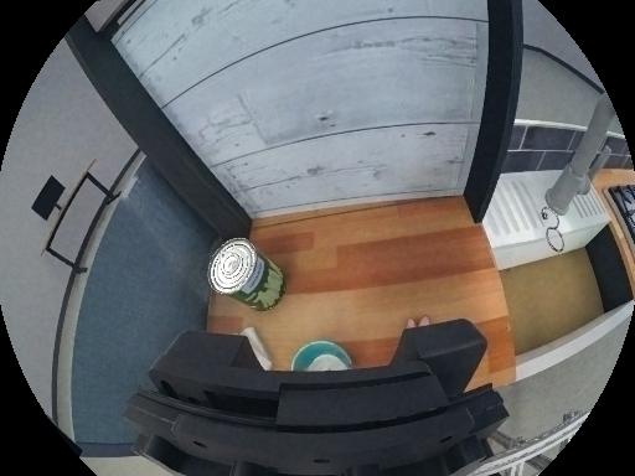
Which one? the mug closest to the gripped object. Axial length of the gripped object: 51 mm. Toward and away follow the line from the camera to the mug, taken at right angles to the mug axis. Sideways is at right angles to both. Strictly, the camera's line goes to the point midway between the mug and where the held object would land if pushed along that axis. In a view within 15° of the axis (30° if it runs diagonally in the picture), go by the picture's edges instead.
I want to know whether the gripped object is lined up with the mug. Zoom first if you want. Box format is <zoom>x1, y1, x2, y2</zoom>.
<zoom>250, 326, 400, 476</zoom>
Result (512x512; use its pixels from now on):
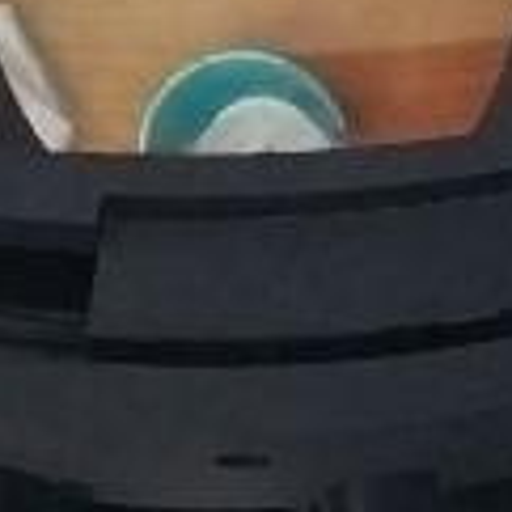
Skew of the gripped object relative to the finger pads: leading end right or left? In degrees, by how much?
Hard to tell from this view: probably between 25 degrees left and 35 degrees right. A closer look or another angle would help.
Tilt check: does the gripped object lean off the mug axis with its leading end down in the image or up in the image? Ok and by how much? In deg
Can't tell exactly from this view: somewhere between 34 degrees up and 2 degrees up. A closer look or another angle would help.
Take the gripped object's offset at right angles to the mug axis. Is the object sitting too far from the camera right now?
No
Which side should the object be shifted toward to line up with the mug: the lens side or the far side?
the far side
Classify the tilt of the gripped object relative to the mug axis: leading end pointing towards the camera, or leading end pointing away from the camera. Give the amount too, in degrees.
Unclear from this view: probably between 4 degrees away and 36 degrees away. I'd look again from closer, or from another side.
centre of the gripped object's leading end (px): (261, 150)
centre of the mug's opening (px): (239, 154)
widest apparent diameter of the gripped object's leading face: 114 px
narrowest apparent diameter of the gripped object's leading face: 106 px
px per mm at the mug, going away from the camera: 3.6
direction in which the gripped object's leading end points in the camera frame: [0.04, 0.46, 0.89]
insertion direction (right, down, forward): [0.30, 0.50, 0.82]
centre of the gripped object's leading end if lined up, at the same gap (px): (233, 155)
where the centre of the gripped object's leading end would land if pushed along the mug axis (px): (267, 149)
